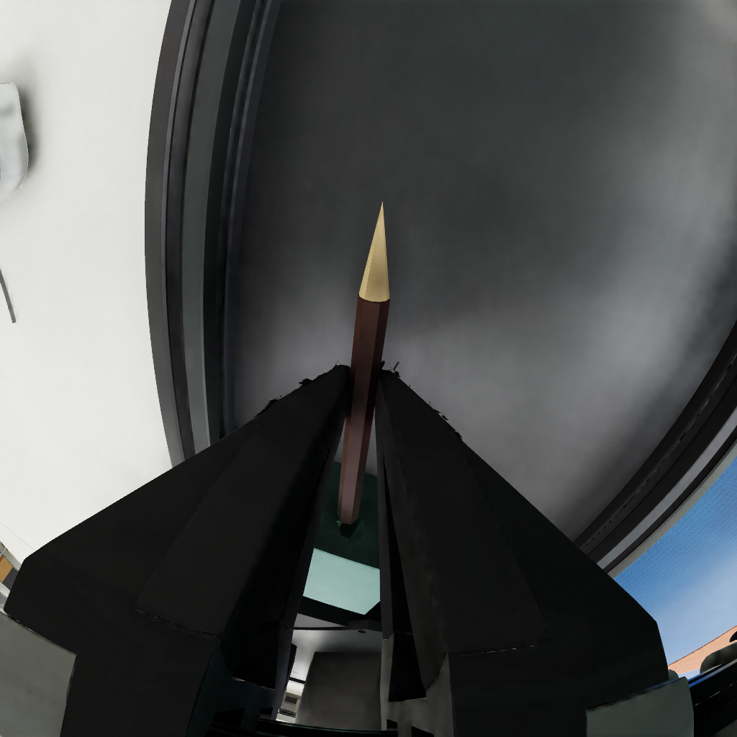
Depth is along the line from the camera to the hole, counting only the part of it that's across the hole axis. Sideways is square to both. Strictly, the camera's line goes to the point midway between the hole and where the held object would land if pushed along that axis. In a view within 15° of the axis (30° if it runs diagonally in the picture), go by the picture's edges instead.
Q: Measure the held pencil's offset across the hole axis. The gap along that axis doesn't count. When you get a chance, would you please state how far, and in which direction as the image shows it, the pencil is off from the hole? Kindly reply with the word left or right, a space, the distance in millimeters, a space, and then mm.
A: left 3.0 mm
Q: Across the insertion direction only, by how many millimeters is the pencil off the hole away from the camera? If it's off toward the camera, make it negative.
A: +2.1 mm
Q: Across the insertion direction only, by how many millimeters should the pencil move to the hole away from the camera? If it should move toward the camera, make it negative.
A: -2.1 mm
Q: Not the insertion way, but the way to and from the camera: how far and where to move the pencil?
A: 2.1 mm closer to the camera
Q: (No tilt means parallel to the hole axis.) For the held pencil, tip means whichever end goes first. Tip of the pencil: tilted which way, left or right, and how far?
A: 12.1° to the right
